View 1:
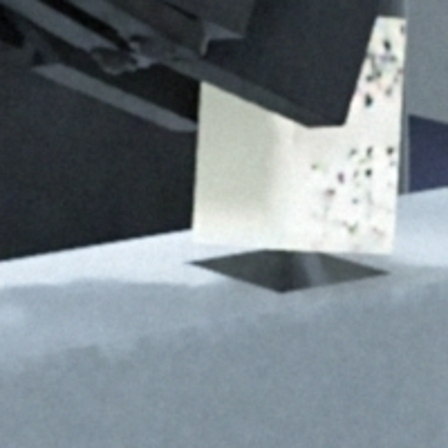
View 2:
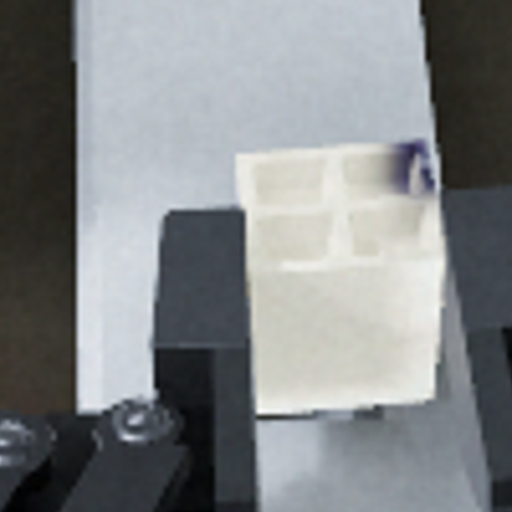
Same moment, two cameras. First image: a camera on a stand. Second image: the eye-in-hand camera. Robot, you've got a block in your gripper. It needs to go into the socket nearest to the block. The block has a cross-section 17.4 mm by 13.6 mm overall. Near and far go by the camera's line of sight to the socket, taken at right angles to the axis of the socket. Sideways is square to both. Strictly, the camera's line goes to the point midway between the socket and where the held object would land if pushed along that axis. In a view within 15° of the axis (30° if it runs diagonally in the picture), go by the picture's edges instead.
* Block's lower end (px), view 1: [292, 248]
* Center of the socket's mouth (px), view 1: [287, 267]
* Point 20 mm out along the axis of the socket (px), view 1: [284, 78]
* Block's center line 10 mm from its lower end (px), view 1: [297, 151]
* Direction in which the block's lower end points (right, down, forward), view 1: [-0.06, 1.00, 0.03]
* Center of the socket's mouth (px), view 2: [314, 355]
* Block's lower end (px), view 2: [334, 350]
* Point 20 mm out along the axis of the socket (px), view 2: [349, 272]
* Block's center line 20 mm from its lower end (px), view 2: [339, 231]
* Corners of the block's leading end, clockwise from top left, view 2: [240, 301], [414, 286], [433, 399], [251, 415]
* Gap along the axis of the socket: 2.5 mm
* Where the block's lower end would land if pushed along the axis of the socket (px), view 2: [330, 359]
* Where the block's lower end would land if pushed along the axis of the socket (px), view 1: [292, 271]
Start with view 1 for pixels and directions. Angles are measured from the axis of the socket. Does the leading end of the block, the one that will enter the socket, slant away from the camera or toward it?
toward
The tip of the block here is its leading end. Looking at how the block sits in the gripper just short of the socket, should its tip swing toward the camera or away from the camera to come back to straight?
Its tip should swing 12° away from the camera.
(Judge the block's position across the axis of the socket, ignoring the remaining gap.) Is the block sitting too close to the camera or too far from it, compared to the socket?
Too close
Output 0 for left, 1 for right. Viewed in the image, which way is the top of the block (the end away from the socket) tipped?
1
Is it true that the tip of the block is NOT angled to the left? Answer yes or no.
no
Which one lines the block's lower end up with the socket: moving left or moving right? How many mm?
Left, 0.6 mm
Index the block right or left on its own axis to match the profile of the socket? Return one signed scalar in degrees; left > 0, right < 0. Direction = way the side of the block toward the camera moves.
1
